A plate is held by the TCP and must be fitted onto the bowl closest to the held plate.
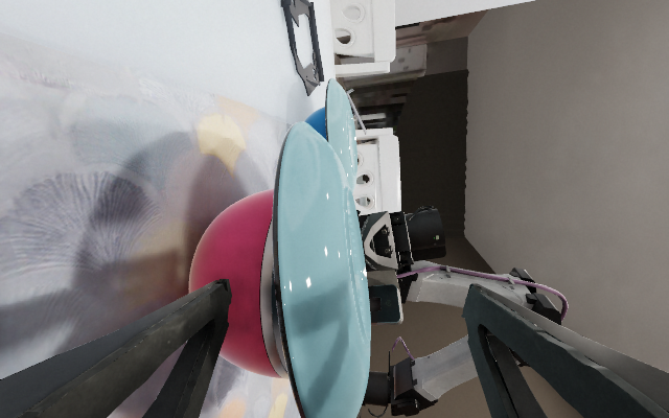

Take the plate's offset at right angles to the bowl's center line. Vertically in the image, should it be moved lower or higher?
Lower
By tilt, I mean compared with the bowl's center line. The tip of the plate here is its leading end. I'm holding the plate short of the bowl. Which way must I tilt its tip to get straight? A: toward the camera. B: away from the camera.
B
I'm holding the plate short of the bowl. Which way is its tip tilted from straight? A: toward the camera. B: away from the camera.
A
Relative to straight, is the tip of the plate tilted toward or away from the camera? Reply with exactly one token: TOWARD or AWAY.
TOWARD
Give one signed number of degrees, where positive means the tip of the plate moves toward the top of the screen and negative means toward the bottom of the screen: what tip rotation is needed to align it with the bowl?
7
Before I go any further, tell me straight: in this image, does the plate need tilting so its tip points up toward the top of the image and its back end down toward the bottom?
Yes
